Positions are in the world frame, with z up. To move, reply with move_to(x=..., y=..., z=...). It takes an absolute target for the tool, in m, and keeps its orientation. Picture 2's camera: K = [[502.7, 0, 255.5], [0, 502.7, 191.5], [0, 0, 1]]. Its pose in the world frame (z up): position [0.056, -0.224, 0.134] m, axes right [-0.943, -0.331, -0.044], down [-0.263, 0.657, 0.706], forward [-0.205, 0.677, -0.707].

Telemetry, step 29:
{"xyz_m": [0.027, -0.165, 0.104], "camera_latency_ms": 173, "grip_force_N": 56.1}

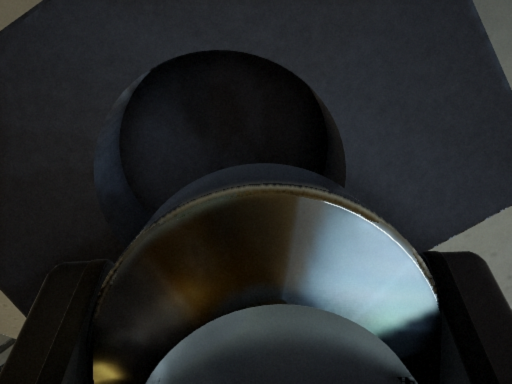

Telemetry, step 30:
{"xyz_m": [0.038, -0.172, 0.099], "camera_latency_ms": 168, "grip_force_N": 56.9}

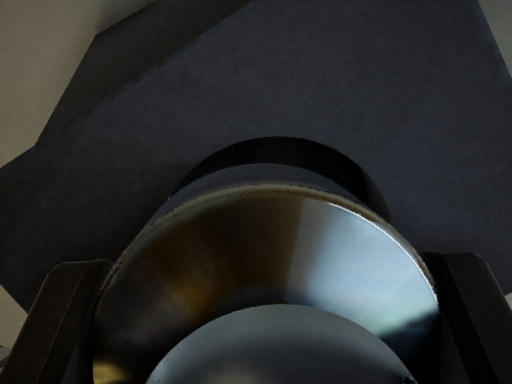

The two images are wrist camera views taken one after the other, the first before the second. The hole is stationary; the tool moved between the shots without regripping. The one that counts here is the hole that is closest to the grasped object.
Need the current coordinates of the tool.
[0.038, -0.172, 0.099]

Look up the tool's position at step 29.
[0.027, -0.165, 0.104]

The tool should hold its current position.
move_to(x=0.038, y=-0.172, z=0.099)
